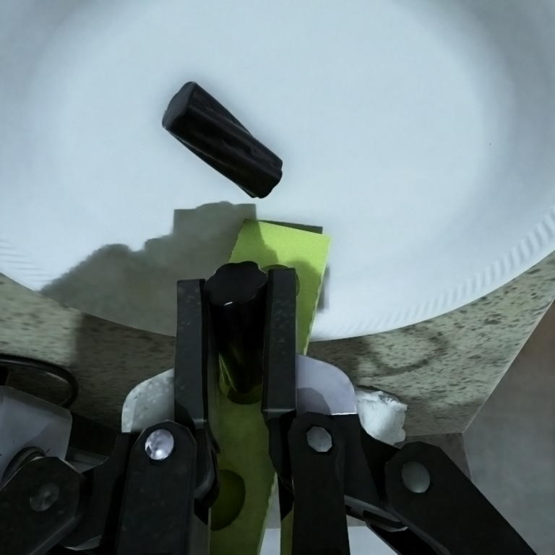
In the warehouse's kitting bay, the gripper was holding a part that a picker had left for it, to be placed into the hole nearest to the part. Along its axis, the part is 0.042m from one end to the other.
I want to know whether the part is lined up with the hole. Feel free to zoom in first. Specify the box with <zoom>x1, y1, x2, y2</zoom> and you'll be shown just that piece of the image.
<zoom>150, 240, 340, 430</zoom>
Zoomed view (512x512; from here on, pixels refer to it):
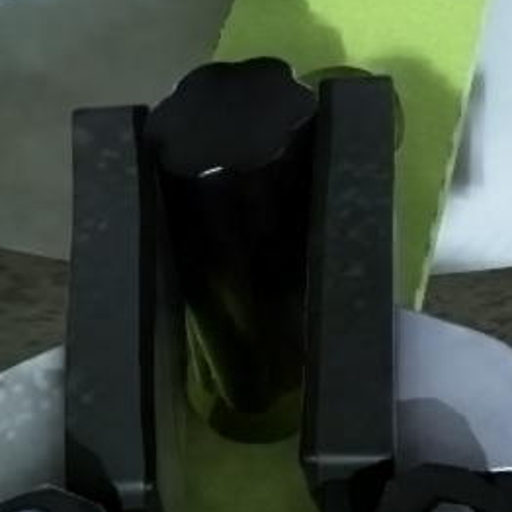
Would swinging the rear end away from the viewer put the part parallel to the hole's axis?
No
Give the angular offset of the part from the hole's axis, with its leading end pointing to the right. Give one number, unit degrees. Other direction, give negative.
1
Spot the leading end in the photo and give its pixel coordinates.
(265,357)
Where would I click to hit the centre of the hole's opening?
(263,365)
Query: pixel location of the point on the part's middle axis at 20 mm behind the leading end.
(246,252)
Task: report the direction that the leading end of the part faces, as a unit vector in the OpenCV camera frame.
[0.05, 0.71, 0.70]
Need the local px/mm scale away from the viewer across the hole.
8.2
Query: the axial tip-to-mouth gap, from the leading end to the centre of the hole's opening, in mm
3.0 mm
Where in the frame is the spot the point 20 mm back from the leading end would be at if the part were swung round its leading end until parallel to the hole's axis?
(256,293)
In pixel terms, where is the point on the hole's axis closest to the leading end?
(261,357)
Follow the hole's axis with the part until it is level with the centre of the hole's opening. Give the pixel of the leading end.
(267,365)
